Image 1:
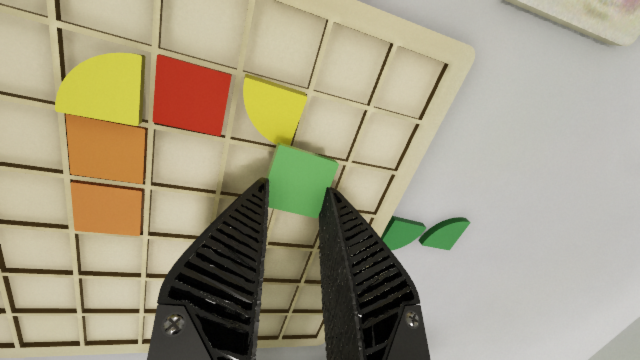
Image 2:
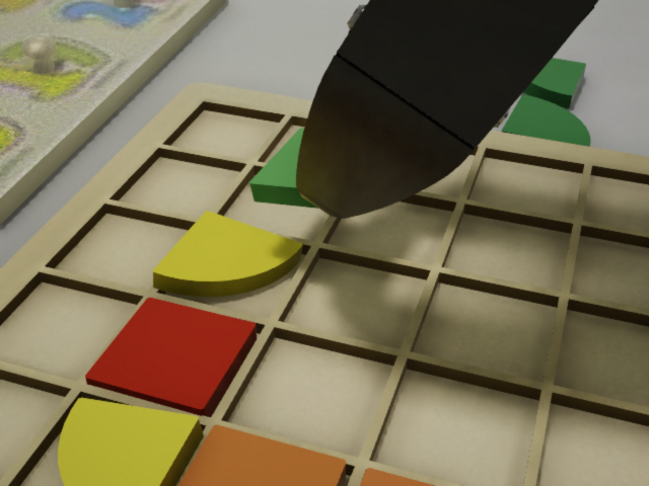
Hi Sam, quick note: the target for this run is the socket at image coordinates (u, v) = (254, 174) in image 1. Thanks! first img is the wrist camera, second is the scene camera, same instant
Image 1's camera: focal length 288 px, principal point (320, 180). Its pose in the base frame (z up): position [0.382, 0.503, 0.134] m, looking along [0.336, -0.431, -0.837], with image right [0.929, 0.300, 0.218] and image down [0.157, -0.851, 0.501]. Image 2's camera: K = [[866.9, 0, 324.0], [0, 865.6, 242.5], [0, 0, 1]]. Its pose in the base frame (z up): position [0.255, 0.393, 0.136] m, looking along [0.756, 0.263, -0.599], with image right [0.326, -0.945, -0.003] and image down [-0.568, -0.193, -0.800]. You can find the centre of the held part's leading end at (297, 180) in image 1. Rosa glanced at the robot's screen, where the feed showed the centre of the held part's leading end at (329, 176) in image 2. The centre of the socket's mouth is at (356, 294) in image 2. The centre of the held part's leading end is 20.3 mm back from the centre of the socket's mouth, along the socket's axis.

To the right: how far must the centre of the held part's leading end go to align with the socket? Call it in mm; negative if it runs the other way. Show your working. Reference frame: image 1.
Leading end at (297, 180), socket at (254, 174)
Gap along the axis ≈ 20.3 mm
Pushed straight in, it lands at (291, 159)
Its miss has a component of 38.7 px to the right
Scale that way ≈ 2.08 px/mm
Offset = 38.7 / 2.08 = 18.6 mm
Answer: -18.6
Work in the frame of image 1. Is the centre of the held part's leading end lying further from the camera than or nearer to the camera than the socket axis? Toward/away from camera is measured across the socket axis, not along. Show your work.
Image 1: leading end at (297, 180), socket at (254, 174)
Image 2: leading end at (329, 176), socket at (356, 294)
Let g be the gap along the axis, d the offset away from image 1's camera, and s the offset to the right in image 1
s ≈ 18.6 mm
In image 1 it looks 3.1 mm out along the axis: 0.49 g + 0.87 d - 0.12 s = 3.1
In image 2 it looks 27.1 mm out along the axis: 0.76 g + 0.06 d + 0.64 s = 27.1
Solving: g = 20.4 mm, d = -5.4 mm
Answer: nearer
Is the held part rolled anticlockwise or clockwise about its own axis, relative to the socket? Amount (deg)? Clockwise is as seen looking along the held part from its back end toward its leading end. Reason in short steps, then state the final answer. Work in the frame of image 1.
Across its leading end, its midline runs from (287, 207) to (308, 151)
Matched to the socket, that would run from (290, 207) to (305, 150)
So it's rolled about 6° clockwise
Answer: clockwise, 6 degrees
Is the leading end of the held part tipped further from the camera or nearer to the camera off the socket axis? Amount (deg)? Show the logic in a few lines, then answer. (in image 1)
If it were straight, the held part would be seen about 32° from end-on
It's seen about 23° from end-on
Its back end leans 32 - 23 = 9° nearer to the camera, so its leading end points further from the camera
Answer: further, 9 degrees
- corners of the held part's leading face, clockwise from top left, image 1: (277, 141), (335, 160), (314, 213), (258, 200)
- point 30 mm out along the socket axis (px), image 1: (256, 211)
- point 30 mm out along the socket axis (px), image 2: (359, 184)
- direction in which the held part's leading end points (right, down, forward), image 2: [0.17, 0.82, 0.55]
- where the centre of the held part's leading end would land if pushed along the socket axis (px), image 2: (329, 246)
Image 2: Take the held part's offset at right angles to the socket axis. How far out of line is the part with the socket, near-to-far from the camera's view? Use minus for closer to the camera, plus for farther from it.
+18.1 mm
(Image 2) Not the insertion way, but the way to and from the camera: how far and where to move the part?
18.1 mm closer to the camera
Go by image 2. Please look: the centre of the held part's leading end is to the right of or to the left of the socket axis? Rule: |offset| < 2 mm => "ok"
left
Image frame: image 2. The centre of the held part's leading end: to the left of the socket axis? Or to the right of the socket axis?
left
